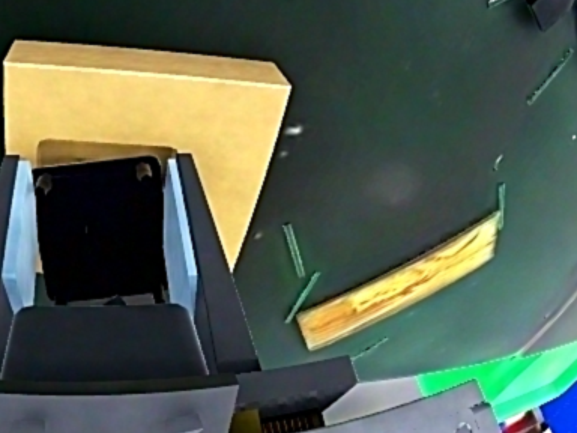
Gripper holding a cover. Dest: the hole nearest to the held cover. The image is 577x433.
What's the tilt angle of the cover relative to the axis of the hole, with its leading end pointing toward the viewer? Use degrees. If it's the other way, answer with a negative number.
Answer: -25
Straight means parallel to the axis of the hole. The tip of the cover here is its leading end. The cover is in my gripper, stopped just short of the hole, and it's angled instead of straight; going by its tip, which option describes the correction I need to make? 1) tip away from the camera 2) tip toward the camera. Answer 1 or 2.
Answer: 2
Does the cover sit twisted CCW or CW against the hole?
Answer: It sits twisted 11° CCW.
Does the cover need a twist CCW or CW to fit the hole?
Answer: It needs an 11° twist CW.
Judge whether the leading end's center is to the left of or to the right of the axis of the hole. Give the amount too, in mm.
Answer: 0 mm
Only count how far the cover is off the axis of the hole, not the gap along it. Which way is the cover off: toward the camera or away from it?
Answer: Away from the camera, 2 mm.
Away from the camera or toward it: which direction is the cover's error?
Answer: Away from the camera.
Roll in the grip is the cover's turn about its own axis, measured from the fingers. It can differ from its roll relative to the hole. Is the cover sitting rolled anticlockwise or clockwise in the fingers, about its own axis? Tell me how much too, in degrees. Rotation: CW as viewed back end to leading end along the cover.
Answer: Anticlockwise, 6°
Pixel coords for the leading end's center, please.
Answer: x=101, y=230
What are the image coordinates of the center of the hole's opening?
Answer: x=103, y=204
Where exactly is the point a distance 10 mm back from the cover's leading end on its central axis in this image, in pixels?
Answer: x=101, y=241
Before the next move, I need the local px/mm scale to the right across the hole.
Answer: 3.1
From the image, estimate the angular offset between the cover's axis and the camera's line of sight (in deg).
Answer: 18°
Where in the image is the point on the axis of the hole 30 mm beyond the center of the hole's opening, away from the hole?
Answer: x=102, y=274
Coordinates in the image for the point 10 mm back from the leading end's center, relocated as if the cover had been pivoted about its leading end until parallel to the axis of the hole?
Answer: x=101, y=254
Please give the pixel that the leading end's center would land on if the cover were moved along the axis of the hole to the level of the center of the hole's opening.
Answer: x=101, y=208
